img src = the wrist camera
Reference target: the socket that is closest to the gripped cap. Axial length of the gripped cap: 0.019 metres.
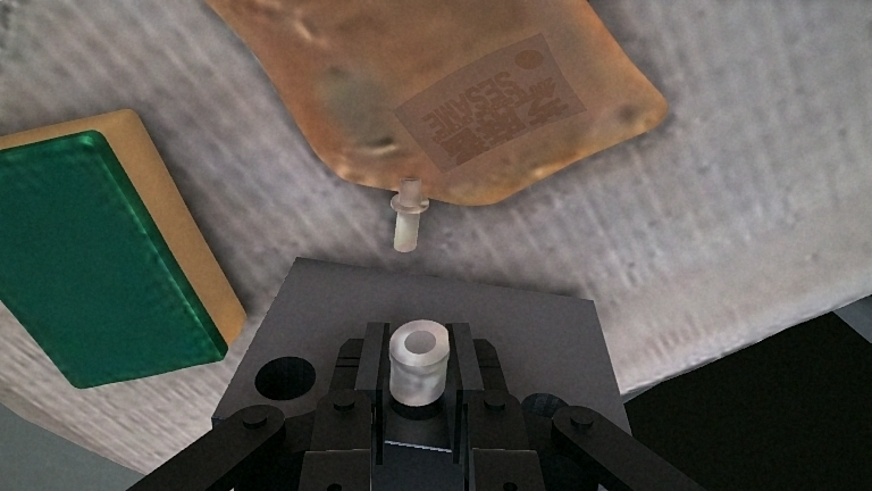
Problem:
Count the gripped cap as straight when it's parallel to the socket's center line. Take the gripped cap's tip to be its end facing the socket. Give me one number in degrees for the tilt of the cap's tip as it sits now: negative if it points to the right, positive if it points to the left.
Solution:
-3°
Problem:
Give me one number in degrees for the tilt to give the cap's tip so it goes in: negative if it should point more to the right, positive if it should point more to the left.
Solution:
+3°
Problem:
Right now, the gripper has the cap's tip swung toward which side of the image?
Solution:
Right
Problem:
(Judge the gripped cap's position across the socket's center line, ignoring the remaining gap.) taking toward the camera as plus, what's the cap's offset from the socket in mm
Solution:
+3.8 mm
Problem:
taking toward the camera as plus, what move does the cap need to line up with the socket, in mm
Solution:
-3.8 mm
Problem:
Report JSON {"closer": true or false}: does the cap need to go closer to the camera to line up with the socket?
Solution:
{"closer": false}
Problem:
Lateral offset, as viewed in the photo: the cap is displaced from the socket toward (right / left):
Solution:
Left
